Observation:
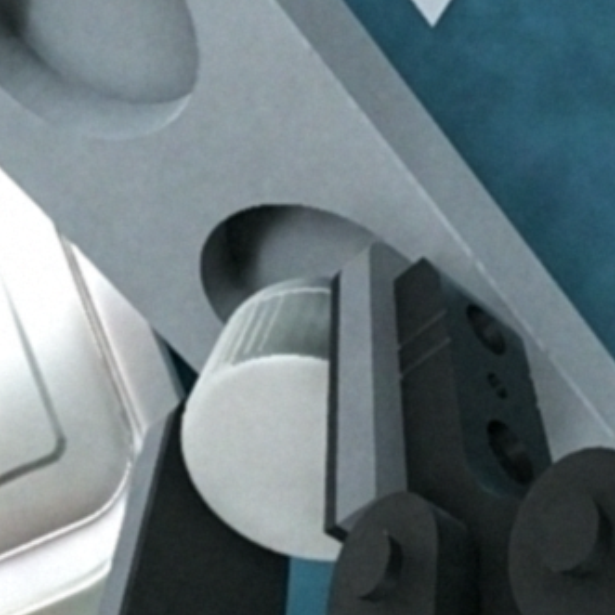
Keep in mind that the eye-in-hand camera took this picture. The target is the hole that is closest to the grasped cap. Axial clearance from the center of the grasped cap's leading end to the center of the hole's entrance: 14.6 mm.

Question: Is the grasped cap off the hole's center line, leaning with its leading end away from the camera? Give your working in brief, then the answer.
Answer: If it were straight, the grasped cap would be seen about 54° from end-on
It's seen about 40° from end-on
Its back end leans 54 - 40 = 14° towards the camera, so its leading end points away from the camera
=> yes
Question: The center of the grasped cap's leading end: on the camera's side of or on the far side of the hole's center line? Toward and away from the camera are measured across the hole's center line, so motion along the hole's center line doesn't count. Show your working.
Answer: Leading end at [331, 378], hole at [313, 301]
Gap along the axis ≈ 14.6 mm
Pushed straight in, it lands at [361, 303]
Its miss has a component of 17.7 px towards the camera
Scale that way ≈ 4.33 px/mm
Offset = 17.7 / 4.33 = 4.1 mm
=> camera's side
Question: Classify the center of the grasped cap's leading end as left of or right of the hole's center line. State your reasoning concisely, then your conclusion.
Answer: Leading end at [331, 378], hole at [313, 301]
Gap along the axis ≈ 14.6 mm
Pushed straight in, it lands at [361, 303]
Its miss has a component of 44.2 px right
Scale that way ≈ 6.52 px/mm
Offset = 44.2 / 6.52 = 6.8 mm
=> right
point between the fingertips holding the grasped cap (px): [311, 405]
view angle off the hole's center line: 50°
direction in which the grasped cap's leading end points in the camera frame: [0.17, -0.34, 0.93]
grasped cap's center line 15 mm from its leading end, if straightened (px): [293, 473]
